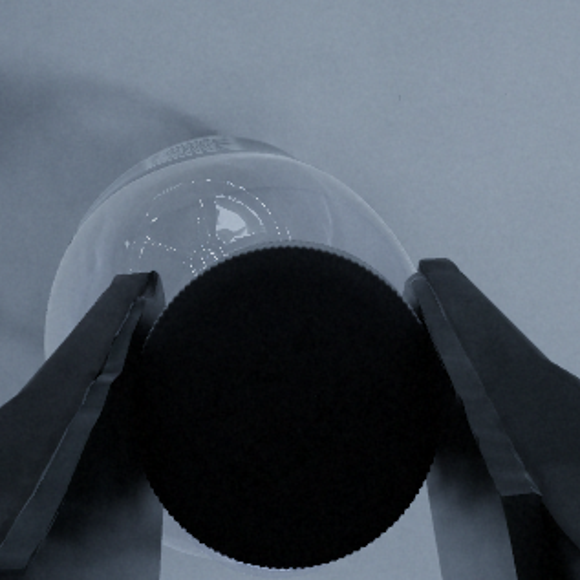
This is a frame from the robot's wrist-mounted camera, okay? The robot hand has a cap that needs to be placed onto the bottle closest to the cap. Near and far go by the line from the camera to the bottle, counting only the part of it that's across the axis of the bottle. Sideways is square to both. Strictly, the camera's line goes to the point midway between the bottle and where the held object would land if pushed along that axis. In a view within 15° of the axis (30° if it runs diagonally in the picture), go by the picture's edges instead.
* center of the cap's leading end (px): (289, 386)
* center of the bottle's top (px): (285, 458)
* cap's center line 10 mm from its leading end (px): (287, 400)
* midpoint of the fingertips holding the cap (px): (281, 249)
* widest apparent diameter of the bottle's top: 237 px
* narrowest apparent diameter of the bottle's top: 220 px
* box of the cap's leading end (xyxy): [145, 240, 432, 538]
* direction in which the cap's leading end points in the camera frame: [-0.02, 0.17, 0.99]
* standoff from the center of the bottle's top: 6.8 mm
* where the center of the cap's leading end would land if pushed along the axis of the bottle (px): (281, 371)
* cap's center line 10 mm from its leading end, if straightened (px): (301, 410)
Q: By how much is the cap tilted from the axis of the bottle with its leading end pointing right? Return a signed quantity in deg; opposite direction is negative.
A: 5
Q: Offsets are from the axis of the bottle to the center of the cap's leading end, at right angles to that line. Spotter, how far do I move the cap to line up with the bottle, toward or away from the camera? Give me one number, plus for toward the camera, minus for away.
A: -8.7 mm
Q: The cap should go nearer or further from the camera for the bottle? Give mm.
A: Further, 8.7 mm.
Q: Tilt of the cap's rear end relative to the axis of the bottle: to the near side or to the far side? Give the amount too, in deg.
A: 9° to the near side
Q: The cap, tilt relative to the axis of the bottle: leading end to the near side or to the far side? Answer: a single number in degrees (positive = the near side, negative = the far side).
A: -9
